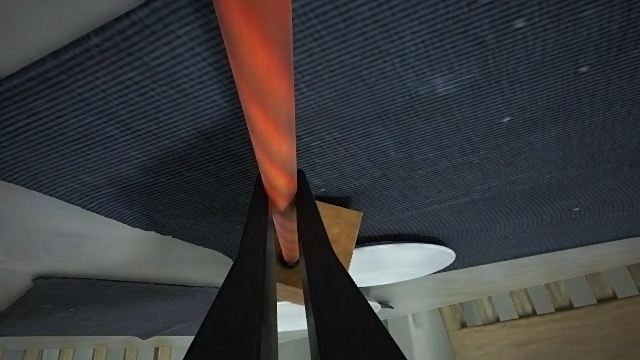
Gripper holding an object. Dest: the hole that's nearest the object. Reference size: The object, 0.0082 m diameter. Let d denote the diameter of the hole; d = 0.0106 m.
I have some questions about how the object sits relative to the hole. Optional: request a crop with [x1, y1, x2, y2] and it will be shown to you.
[240, 200, 340, 300]
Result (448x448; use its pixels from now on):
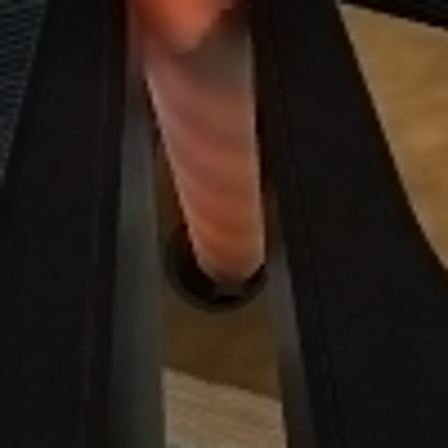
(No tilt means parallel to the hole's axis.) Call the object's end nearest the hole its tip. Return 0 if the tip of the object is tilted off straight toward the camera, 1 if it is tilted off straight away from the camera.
1
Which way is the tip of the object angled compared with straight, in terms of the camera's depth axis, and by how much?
Away from the camera, 8°
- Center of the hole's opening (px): (218, 259)
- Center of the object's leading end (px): (230, 247)
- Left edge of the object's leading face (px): (195, 252)
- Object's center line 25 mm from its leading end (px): (225, 214)
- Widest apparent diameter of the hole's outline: 91 px
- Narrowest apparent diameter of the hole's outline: 87 px
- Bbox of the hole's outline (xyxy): [173, 215, 263, 303]
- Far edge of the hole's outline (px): (212, 215)
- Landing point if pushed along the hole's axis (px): (231, 255)
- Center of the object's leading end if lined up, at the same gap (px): (217, 250)
